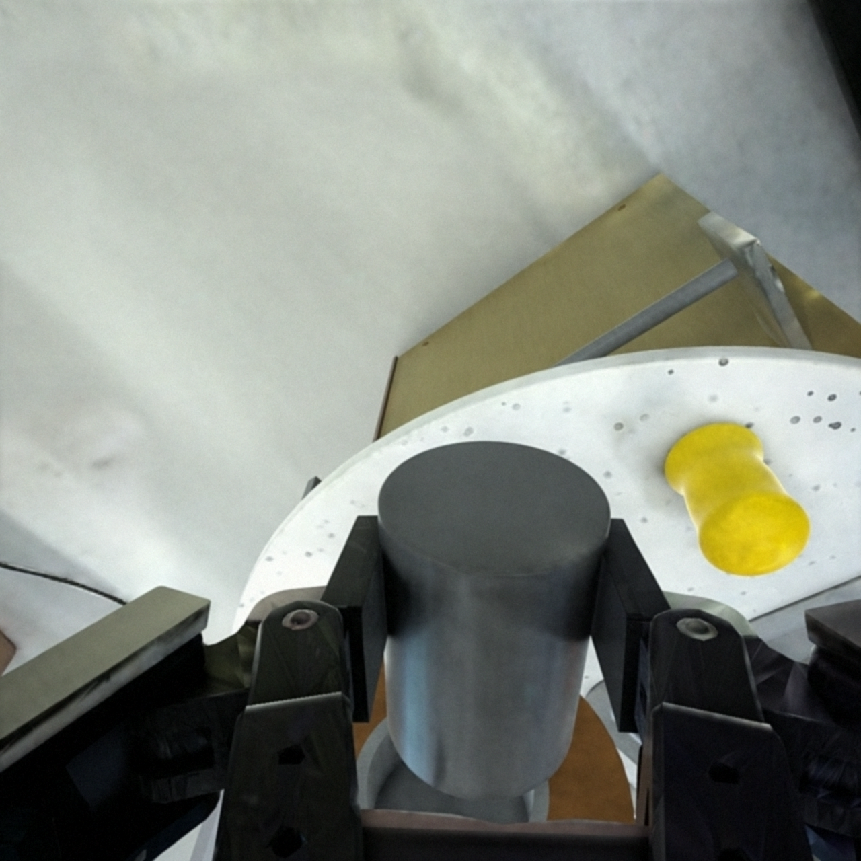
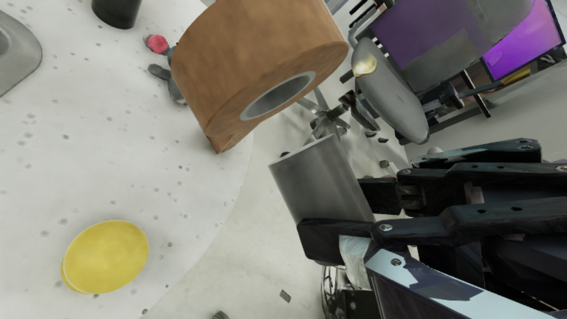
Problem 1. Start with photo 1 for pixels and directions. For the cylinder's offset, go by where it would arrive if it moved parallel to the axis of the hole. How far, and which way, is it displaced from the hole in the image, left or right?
7.2 mm right
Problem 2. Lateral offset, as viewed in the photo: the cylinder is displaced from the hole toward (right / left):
Right
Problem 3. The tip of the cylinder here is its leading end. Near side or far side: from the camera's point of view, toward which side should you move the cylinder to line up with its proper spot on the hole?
Far side
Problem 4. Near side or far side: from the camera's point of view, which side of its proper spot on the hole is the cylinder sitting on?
Near side
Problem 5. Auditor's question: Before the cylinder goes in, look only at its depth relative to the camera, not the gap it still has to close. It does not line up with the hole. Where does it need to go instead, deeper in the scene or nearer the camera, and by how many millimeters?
Deeper in the scene, 0.7 mm
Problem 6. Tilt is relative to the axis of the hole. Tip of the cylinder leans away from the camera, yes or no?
No
